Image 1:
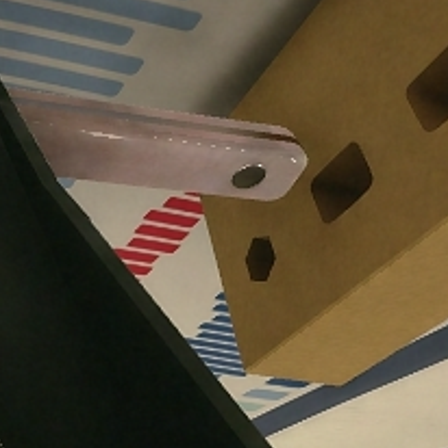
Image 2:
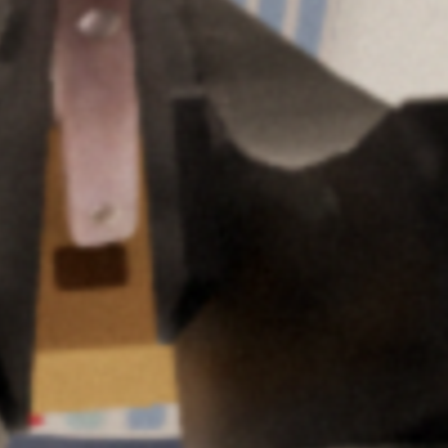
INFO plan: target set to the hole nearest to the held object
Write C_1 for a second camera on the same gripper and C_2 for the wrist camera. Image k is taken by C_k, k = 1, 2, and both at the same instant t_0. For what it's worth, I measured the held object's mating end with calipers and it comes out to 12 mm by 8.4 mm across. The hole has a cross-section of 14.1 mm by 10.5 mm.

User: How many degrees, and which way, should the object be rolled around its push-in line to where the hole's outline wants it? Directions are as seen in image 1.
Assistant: 8° clockwise.

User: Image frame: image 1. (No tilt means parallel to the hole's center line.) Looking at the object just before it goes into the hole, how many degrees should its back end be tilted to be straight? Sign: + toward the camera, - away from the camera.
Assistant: -2°

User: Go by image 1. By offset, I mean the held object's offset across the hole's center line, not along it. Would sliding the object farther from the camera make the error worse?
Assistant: No

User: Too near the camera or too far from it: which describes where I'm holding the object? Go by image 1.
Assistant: Too near the camera.

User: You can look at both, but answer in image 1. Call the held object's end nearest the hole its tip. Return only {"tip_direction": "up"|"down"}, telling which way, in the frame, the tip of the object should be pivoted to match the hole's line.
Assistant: {"tip_direction": "down"}

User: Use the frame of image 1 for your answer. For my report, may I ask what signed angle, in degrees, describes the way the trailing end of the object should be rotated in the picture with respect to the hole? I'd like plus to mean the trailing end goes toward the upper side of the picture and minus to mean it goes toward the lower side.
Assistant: +3°

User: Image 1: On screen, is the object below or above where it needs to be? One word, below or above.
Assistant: above
